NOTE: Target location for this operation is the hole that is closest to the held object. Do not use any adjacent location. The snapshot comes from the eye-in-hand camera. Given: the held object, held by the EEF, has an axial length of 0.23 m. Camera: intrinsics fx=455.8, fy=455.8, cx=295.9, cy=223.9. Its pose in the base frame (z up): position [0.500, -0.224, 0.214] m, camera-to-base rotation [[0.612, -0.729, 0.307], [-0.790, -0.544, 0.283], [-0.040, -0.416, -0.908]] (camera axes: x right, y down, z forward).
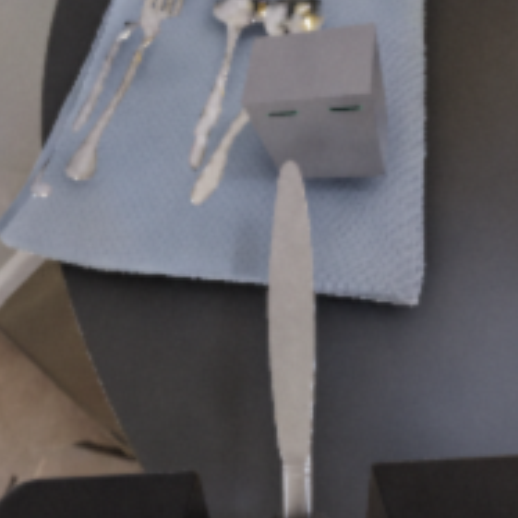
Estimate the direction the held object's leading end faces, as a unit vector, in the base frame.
[0.77, 0.63, 0.02]
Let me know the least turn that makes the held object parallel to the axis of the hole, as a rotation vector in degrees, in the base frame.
[-1, 1, -8]
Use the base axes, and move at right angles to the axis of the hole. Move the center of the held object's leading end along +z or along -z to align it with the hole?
+z
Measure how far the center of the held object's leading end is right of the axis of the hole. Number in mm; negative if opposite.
6.0
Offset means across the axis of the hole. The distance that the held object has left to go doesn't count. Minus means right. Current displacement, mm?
-6.0 mm
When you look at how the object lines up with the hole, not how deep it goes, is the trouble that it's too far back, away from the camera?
Yes
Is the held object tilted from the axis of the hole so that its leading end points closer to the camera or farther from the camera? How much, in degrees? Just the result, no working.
0°
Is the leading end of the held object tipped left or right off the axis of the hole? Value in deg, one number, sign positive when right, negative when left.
-9
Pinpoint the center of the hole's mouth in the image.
x=282, y=113
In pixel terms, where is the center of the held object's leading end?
x=289, y=161
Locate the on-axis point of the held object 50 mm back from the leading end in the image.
x=292, y=273
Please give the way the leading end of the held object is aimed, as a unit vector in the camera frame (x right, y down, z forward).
[-0.03, -0.92, 0.40]
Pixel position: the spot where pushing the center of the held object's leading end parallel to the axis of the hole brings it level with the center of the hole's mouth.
x=294, y=124
